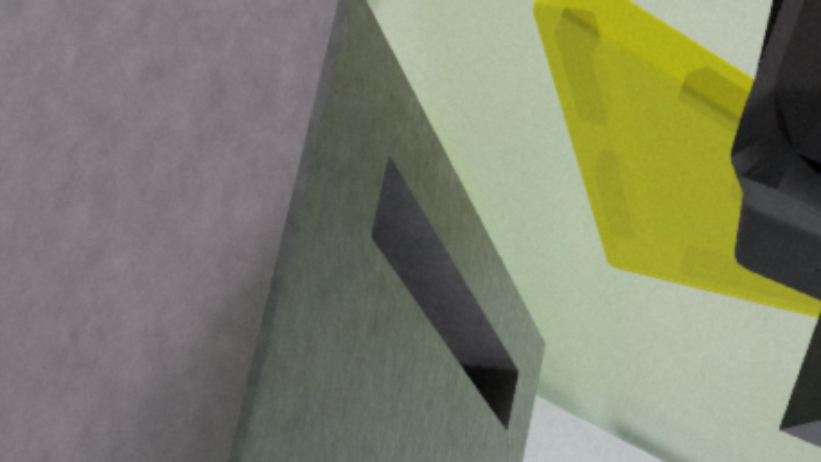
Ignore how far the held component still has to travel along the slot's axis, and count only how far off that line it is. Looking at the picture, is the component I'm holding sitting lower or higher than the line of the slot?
higher
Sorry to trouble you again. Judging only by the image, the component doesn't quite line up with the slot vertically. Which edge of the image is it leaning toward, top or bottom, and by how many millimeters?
Top, 23 mm
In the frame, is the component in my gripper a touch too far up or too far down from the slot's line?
up
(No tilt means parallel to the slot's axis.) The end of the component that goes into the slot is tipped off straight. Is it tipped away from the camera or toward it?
away
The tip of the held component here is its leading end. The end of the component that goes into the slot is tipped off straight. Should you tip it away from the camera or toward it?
toward
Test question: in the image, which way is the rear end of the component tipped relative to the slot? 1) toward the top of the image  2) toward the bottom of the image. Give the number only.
2
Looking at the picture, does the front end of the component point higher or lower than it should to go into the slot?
higher
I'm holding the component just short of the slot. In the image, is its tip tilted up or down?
Up
